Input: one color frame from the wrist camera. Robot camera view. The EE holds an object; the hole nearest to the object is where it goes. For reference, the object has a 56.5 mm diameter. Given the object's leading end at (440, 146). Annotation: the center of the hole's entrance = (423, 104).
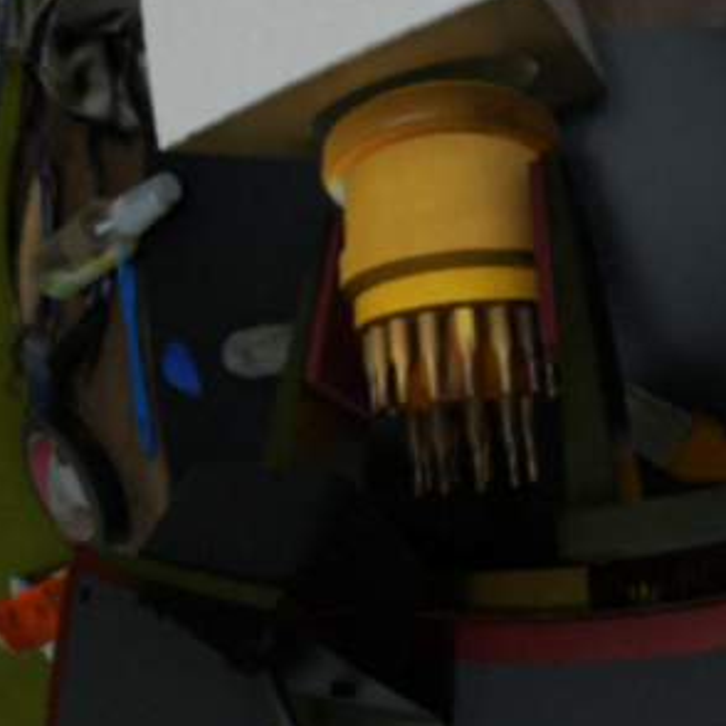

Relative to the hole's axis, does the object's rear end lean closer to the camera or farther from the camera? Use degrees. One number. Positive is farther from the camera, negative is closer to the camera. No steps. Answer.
-21
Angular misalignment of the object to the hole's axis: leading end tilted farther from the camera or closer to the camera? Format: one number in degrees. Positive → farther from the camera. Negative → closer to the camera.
+21
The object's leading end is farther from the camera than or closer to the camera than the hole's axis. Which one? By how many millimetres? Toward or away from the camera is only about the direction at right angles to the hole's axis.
Can't tell exactly from this view: probably between 9 mm closer and 2 mm farther. A closer look or another angle would help.
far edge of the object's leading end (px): (448, 195)
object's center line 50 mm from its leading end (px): (462, 353)
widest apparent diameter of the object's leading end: 228 px
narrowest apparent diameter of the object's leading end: 118 px
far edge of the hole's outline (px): (430, 127)
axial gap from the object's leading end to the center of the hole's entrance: 12 mm
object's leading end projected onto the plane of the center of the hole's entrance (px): (428, 102)
